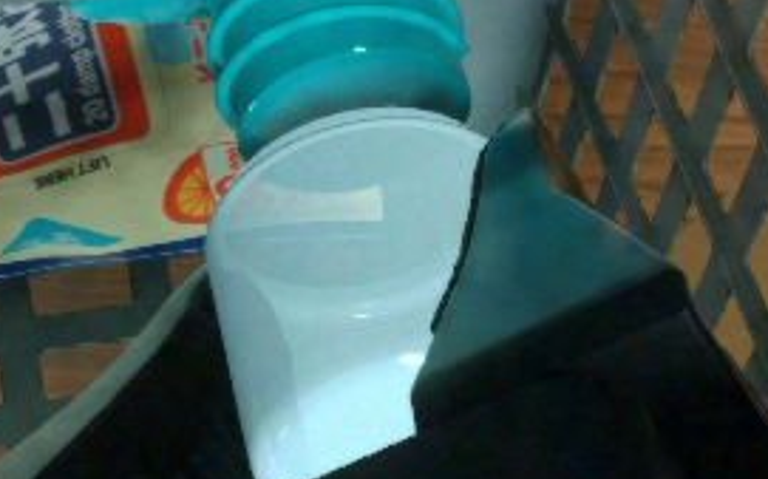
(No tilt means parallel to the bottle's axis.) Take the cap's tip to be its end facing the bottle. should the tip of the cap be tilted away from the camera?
no
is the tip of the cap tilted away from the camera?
yes
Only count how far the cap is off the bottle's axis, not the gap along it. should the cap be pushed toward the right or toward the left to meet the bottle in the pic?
toward the right
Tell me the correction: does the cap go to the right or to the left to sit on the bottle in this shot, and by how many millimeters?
To the right, 1.6 millimeters
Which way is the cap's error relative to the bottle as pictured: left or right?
Left
